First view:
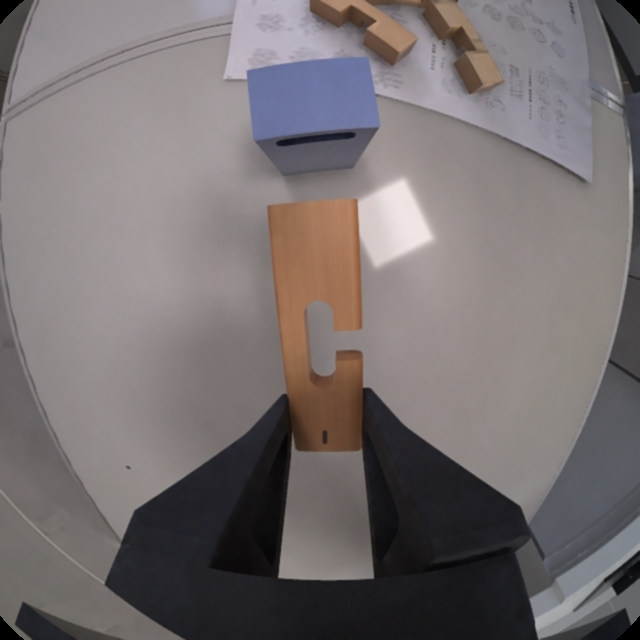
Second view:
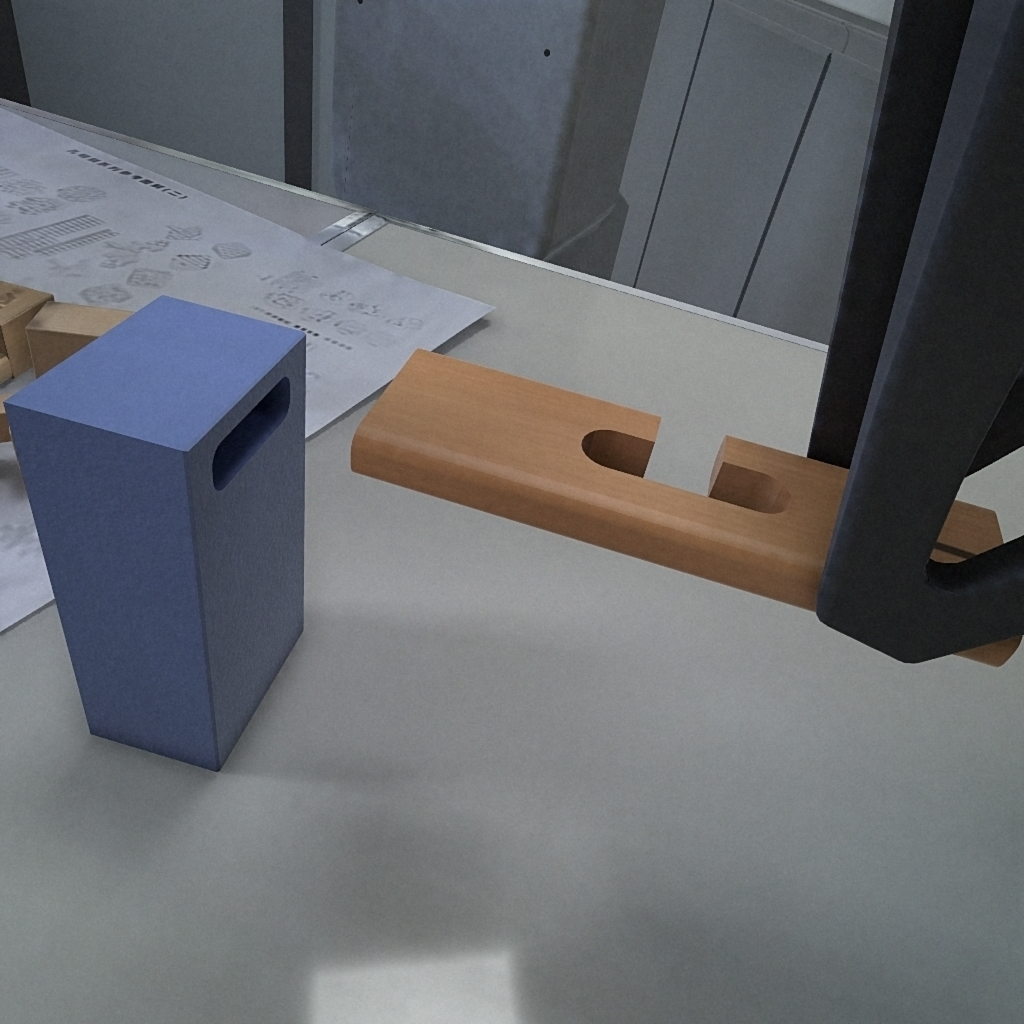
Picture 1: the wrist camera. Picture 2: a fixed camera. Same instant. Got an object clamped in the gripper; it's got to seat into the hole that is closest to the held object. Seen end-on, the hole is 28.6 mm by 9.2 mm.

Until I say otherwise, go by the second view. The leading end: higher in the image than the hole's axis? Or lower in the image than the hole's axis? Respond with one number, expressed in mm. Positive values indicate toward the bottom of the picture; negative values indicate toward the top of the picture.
-9.4
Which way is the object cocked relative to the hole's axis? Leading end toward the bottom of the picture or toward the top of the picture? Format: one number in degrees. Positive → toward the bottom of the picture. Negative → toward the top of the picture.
-1.5
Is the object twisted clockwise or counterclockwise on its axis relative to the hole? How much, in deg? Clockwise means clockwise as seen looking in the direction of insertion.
4.5° counterclockwise
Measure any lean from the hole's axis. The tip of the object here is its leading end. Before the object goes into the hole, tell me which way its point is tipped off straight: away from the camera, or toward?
Away
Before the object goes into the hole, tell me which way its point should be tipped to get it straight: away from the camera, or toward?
Toward
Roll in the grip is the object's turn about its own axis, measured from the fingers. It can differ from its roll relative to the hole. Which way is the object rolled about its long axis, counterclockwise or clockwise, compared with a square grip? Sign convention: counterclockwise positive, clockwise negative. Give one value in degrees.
2.9
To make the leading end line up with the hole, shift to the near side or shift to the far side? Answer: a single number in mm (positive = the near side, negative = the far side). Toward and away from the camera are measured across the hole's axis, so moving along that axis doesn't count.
-11.6
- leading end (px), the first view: (312, 202)
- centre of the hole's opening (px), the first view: (315, 138)
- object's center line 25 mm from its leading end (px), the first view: (317, 280)
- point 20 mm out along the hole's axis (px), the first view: (322, 191)
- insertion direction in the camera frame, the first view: [-0.12, -0.94, -0.31]
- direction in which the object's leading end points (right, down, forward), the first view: [-0.06, -0.95, -0.31]
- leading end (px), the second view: (388, 407)
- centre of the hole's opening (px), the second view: (254, 430)
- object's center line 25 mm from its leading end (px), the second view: (542, 452)
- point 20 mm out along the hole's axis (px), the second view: (365, 460)
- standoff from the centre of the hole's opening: 24.5 mm
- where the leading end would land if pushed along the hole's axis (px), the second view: (239, 367)
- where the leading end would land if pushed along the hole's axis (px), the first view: (302, 128)
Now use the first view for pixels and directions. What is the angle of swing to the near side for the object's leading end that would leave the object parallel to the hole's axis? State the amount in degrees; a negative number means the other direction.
0.4
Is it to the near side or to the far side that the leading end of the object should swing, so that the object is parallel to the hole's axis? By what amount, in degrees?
0.4° to the near side
